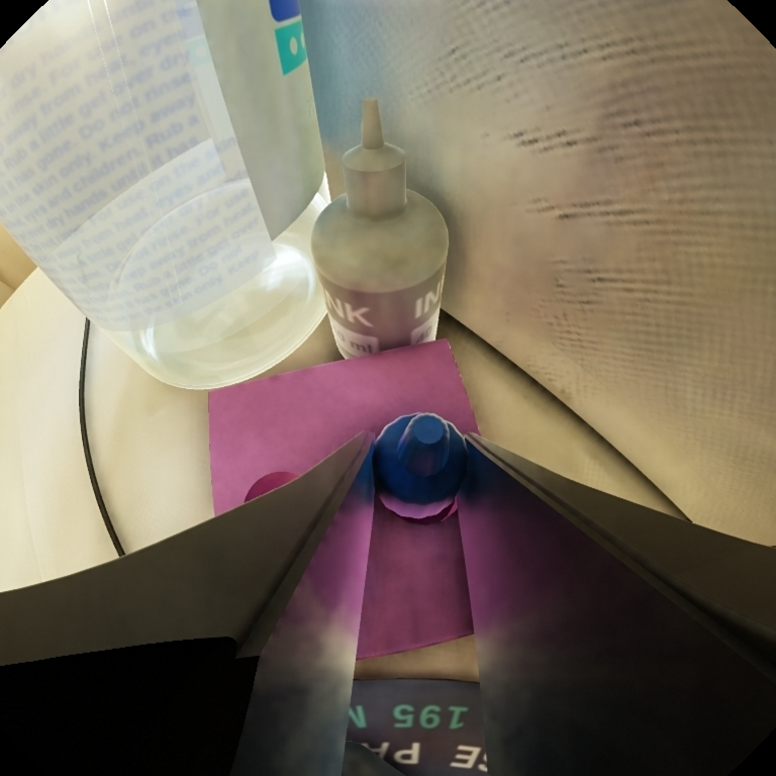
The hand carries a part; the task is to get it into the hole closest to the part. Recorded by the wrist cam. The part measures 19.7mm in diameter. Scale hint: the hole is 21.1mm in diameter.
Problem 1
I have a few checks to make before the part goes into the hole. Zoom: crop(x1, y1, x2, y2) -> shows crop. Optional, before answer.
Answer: crop(330, 370, 520, 560)
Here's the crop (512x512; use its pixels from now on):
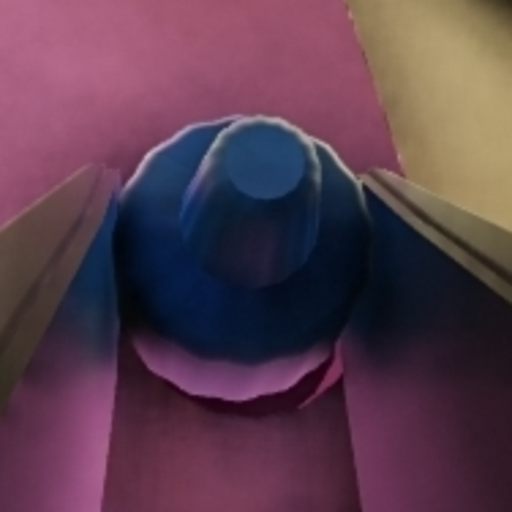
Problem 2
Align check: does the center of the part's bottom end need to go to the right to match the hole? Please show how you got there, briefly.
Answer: Leading end at (233, 281), hole at (250, 302)
Gap along the axis ≈ 8.8 mm
Pushed straight in, it lands at (228, 300)
Its miss has a component of 21.6 px to the left
Scale that way ≈ 10.93 px/mm
Offset = 21.6 / 10.93 = 2.0 mm
=> Yes
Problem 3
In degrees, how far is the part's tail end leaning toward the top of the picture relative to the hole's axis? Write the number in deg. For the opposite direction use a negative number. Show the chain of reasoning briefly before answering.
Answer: Leading end at (233, 281)
20 mm back along its center line: (253, 206)
If it were straight, that would be at (247, 217)
The difference has a component of 11.1 px toward the top of the picture
At about 15.26 px/mm, that's 11.1 / 15.26 = 0.7 mm
Its tail end leans asin(0.7 / 20) = 2° that way, so its leading end points toward the bottom of the picture
=> +2
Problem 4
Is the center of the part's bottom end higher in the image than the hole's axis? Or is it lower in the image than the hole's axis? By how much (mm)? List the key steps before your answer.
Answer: Leading end at (233, 281), hole at (250, 302)
Gap along the axis ≈ 8.8 mm
Pushed straight in, it lands at (228, 300)
Its miss has a component of 2.8 px toward the top of the picture
Scale that way ≈ 10.65 px/mm
Offset = 2.8 / 10.65 = 0.3 mm
=> 0.3 mm higher
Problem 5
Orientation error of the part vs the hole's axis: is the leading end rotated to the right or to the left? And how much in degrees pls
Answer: 1° left
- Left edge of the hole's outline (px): (132, 304)
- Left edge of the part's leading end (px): (111, 281)
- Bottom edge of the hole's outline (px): (252, 418)
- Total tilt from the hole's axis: 2°
